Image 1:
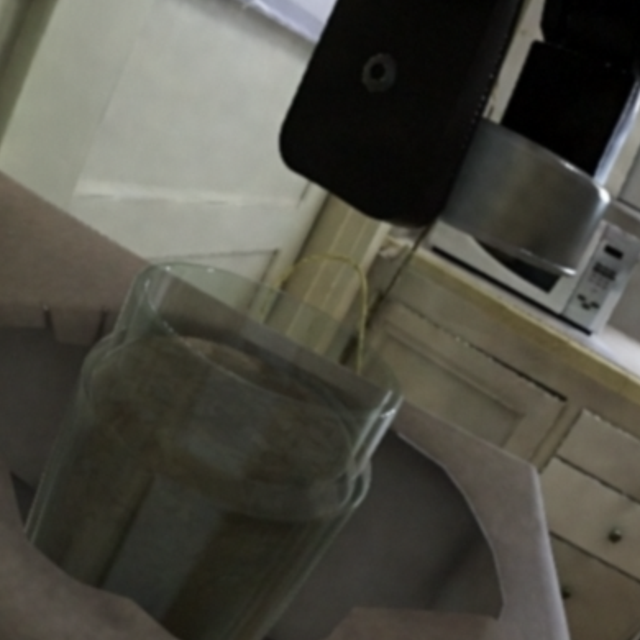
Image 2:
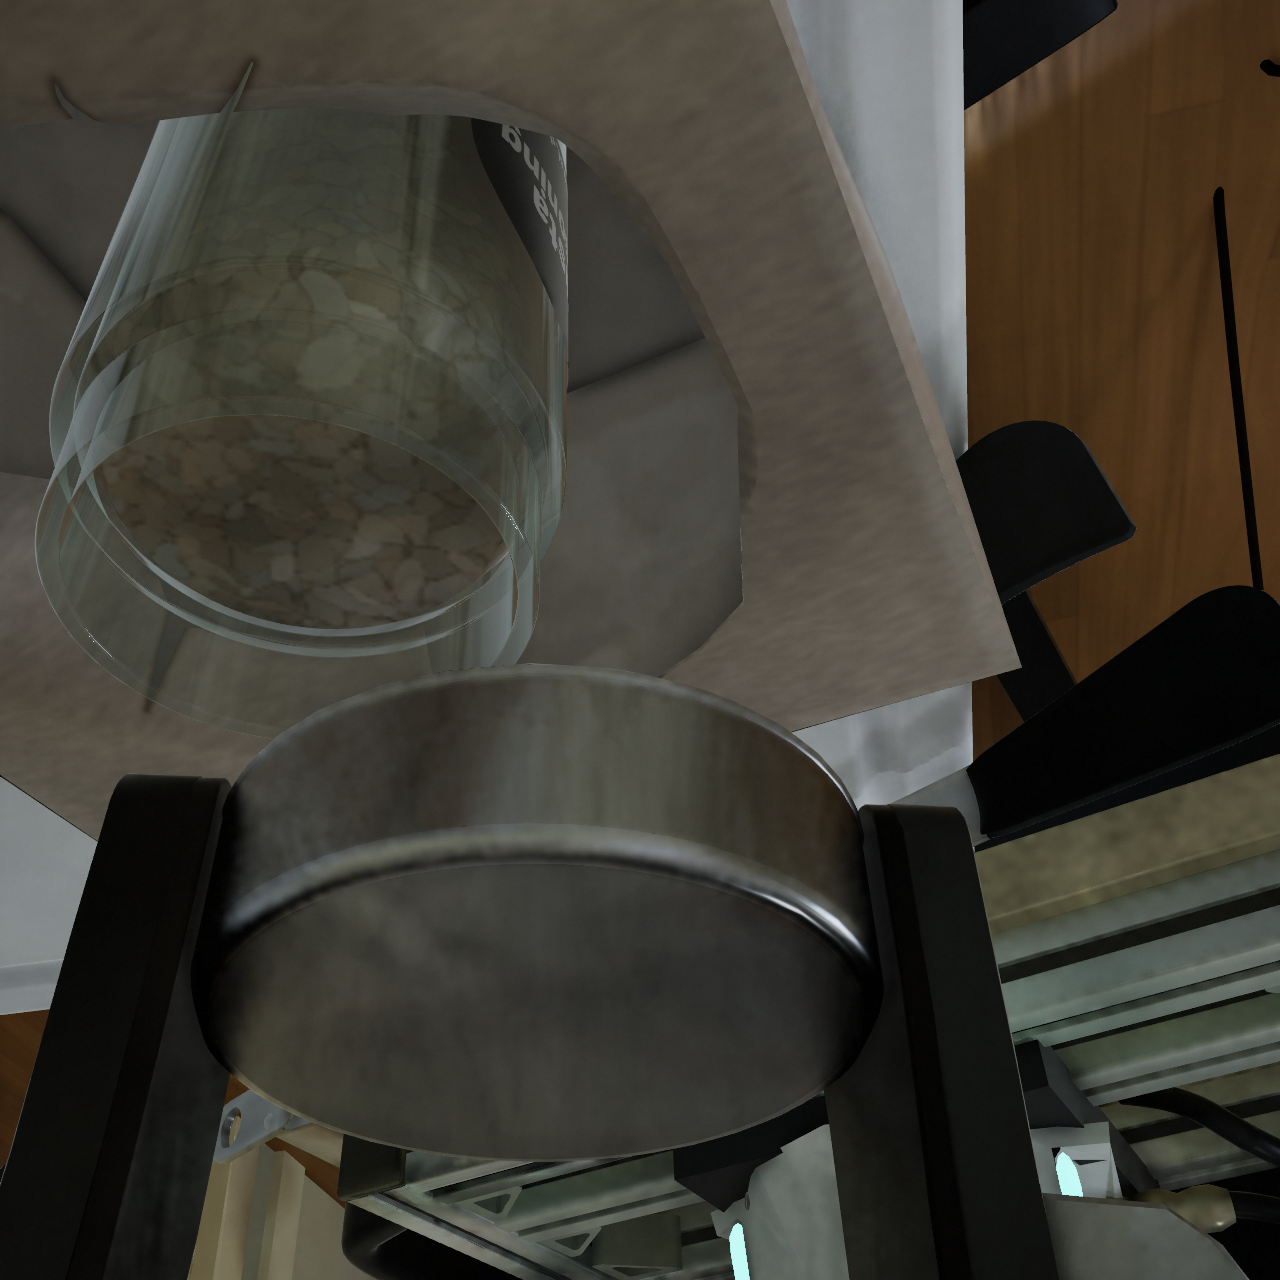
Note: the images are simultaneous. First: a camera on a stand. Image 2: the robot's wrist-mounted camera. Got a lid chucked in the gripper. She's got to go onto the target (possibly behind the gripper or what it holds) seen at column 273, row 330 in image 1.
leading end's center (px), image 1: [439, 208]
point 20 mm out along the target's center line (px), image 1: [338, 192]
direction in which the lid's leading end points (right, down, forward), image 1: [-0.40, 0.90, 0.19]
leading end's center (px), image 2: [544, 865]
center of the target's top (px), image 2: [293, 594]
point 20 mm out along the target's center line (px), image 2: [255, 801]
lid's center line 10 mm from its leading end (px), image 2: [541, 995]
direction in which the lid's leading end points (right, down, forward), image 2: [-0.02, -0.75, 0.66]
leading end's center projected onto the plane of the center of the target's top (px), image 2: [547, 626]
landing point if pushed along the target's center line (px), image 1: [372, 342]

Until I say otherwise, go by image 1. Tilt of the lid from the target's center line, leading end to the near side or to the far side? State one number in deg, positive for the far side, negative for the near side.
1

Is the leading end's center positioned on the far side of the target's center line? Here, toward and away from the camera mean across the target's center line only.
yes

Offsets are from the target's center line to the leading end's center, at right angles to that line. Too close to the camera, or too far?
Too far.

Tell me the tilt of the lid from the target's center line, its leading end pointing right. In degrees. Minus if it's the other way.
0

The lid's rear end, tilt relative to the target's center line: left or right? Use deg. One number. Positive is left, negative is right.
0

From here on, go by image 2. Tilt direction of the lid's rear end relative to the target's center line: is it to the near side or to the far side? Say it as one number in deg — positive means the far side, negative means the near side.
1
